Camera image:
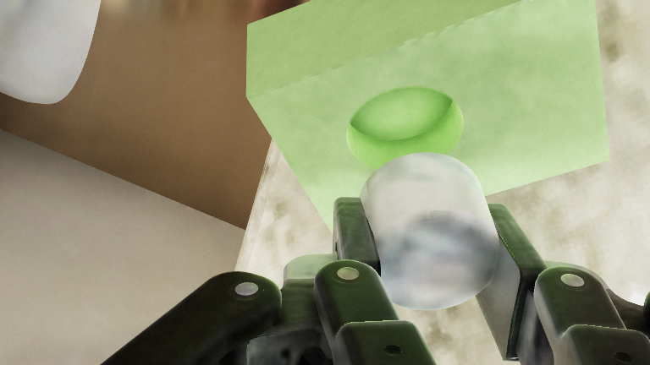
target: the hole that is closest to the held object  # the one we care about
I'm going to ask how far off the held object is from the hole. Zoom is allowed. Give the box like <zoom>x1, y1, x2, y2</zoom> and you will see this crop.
<zoom>280, 0, 600, 320</zoom>
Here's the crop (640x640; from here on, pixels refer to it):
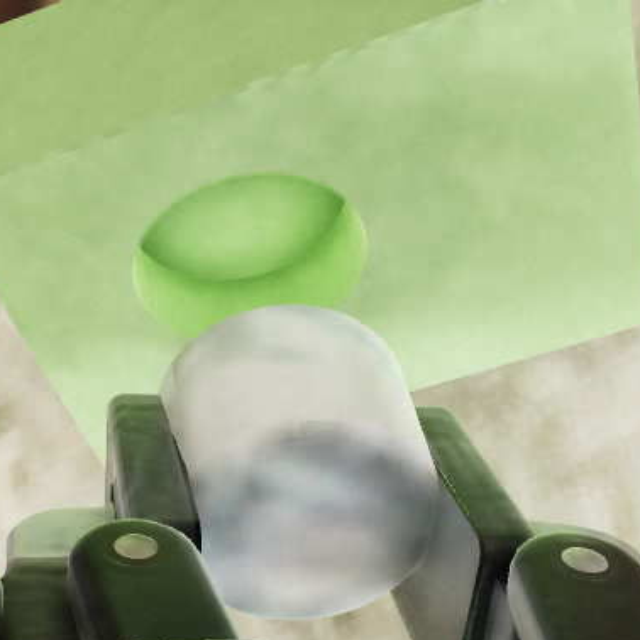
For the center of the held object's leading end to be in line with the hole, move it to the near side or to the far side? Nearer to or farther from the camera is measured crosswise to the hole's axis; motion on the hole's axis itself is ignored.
far side
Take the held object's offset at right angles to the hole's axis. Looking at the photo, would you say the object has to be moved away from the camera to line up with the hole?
Yes
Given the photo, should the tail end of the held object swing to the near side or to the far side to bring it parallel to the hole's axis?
far side
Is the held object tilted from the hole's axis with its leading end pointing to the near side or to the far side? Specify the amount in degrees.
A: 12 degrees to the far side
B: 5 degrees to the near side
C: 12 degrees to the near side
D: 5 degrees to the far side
A
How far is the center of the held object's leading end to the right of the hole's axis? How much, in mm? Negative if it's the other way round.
0
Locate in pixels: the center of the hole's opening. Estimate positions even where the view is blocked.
(249, 263)
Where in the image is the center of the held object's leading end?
(279, 407)
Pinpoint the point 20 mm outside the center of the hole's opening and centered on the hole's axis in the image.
(272, 370)
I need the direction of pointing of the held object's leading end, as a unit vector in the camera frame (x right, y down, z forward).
[-0.02, -0.59, 0.81]
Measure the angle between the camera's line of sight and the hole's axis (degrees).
44 degrees
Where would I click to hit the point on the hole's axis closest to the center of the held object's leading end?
(282, 418)
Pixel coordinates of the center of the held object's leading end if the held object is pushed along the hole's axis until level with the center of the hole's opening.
(246, 253)
